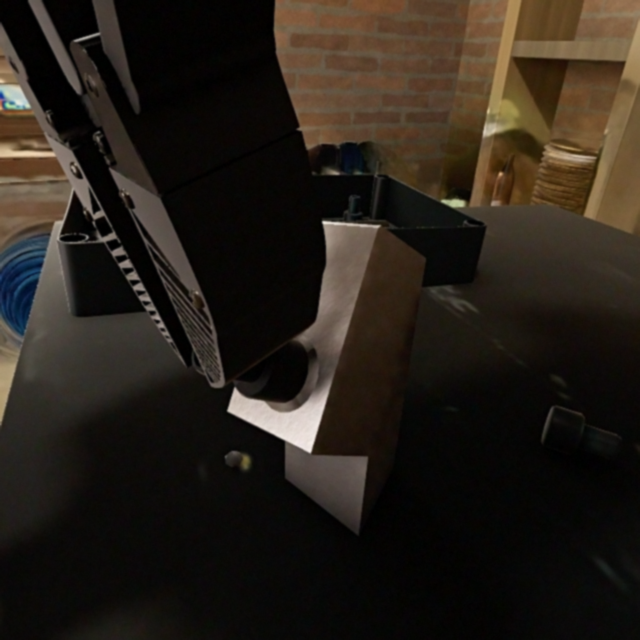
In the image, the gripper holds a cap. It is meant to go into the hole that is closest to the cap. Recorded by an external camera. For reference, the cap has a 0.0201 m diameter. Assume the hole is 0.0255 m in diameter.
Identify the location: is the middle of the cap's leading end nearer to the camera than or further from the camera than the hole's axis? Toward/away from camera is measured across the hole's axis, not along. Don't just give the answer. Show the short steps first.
Leading end at (286, 370), hole at (287, 372)
Gap along the axis ≈ 4.4 mm
Pushed straight in, it lands at (295, 372)
Its miss has a component of 8.6 px nearer to the camera
Scale that way ≈ 2.33 px/mm
Offset = 8.6 / 2.33 = 3.7 mm
Answer: nearer

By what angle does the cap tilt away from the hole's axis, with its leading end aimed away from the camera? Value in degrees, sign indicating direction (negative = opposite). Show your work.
If it were straight, the cap would be seen about 43° from end-on
It's seen about 47° from end-on
Its tail end leans 47 - 43 = 4° further from the camera, so its leading end points nearer to the camera
Answer: -4
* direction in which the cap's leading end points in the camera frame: [0.67, 0.23, 0.71]
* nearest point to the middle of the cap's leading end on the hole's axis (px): (277, 370)
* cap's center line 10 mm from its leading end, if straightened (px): (264, 365)
